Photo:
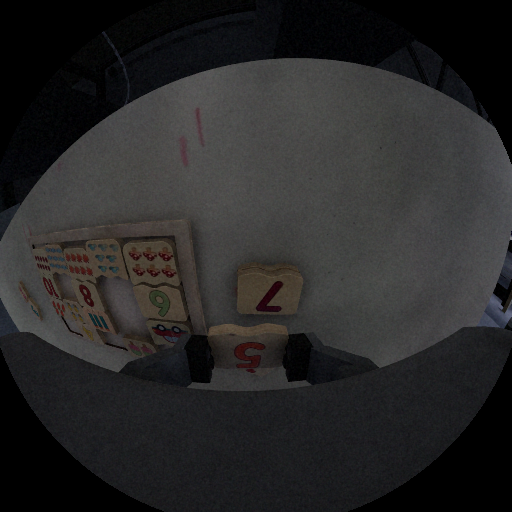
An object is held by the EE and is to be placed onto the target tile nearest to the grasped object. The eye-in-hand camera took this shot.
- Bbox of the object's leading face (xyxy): [207, 321, 287, 359]
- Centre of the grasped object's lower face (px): (248, 343)
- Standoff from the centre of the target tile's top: 24 mm
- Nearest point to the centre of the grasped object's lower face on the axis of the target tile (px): (274, 326)
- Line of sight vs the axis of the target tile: 36 deg

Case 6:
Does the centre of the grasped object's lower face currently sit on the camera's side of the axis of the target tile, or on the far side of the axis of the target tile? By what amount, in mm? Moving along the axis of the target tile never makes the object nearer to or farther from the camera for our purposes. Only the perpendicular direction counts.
11 mm to the far side

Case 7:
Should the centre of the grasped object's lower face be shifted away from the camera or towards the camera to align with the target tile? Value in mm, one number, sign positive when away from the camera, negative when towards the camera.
-11
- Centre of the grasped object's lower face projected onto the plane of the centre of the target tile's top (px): (248, 312)
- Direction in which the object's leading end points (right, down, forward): [-0.05, -0.38, 0.92]

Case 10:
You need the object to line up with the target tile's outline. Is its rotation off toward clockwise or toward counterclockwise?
It's off toward counterclockwise.

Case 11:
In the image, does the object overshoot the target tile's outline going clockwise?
No.
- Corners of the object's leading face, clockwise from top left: (207, 323), (287, 321), (281, 358), (215, 359)
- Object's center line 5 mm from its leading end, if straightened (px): (248, 351)
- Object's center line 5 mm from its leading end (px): (248, 351)

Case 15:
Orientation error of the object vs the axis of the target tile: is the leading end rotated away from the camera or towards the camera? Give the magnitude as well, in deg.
1 deg away
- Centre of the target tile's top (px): (269, 295)
